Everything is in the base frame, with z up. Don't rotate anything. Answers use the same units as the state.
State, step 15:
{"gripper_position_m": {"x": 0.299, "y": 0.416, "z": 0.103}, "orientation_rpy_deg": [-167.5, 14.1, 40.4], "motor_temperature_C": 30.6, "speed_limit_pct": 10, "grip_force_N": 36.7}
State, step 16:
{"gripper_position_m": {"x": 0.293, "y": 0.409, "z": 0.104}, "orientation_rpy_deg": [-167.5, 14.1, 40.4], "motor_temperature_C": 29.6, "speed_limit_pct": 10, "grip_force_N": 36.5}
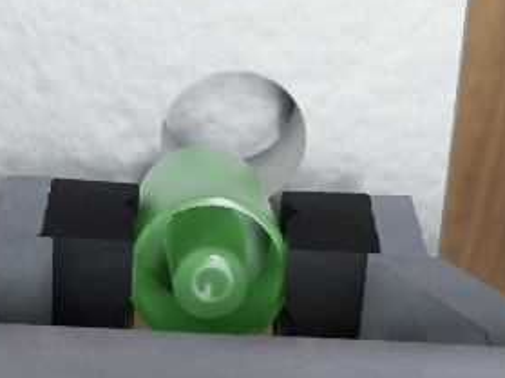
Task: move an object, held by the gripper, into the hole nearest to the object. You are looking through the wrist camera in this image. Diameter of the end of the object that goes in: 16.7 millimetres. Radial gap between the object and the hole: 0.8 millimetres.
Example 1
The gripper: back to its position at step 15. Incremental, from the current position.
{"x": 0.006, "y": 0.007, "z": -0.001}
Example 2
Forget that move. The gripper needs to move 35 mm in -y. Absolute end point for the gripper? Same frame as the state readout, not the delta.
{"x": 0.293, "y": 0.374, "z": 0.104}
